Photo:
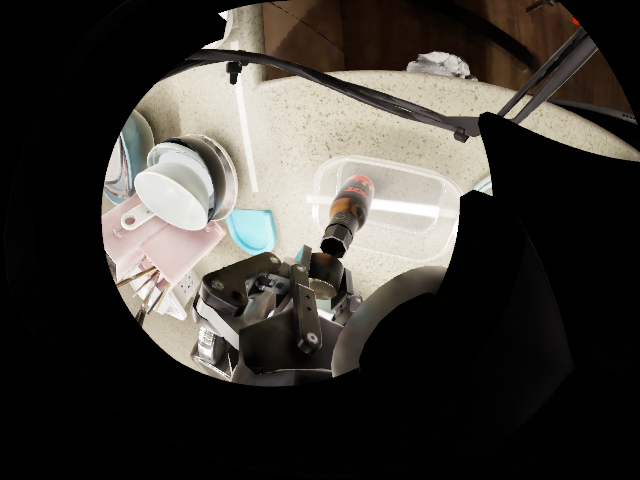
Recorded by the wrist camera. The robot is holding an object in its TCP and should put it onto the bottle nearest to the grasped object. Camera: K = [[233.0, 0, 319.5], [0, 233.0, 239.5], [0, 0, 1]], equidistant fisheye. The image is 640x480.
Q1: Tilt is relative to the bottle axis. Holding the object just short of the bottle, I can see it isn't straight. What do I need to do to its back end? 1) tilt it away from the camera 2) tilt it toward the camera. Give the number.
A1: 2

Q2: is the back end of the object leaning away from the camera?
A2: yes

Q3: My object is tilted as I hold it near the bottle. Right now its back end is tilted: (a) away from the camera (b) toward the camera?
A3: a

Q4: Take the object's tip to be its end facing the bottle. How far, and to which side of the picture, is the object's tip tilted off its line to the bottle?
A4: 6° to the left

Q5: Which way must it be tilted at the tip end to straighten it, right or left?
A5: right

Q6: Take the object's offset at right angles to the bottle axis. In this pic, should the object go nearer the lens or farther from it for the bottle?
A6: Farther

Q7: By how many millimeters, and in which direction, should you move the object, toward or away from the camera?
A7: 2.3 mm away from the camera

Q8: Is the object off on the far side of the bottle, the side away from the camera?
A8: No
